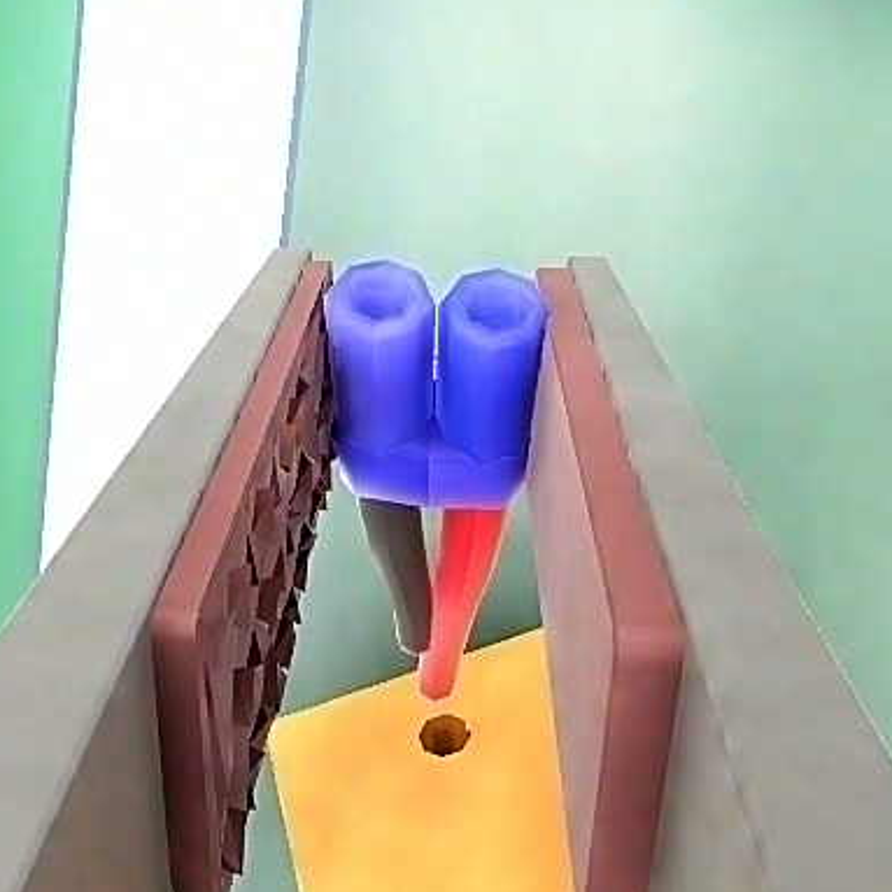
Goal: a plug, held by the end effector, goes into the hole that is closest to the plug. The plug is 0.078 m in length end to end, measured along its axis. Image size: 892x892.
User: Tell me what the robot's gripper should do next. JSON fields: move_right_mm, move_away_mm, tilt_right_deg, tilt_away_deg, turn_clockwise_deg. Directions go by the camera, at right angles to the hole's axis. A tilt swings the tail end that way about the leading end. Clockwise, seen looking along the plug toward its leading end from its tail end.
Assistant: {"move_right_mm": -0.3, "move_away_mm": 0.3, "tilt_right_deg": -6, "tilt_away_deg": 18, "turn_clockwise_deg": 0}
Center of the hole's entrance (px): [444, 734]
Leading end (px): [436, 690]
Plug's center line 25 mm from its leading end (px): [439, 607]
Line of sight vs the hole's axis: 37.1°
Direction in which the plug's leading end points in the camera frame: [-0.01, 0.61, 0.79]
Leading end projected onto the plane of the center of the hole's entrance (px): [446, 736]
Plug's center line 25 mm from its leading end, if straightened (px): [406, 560]
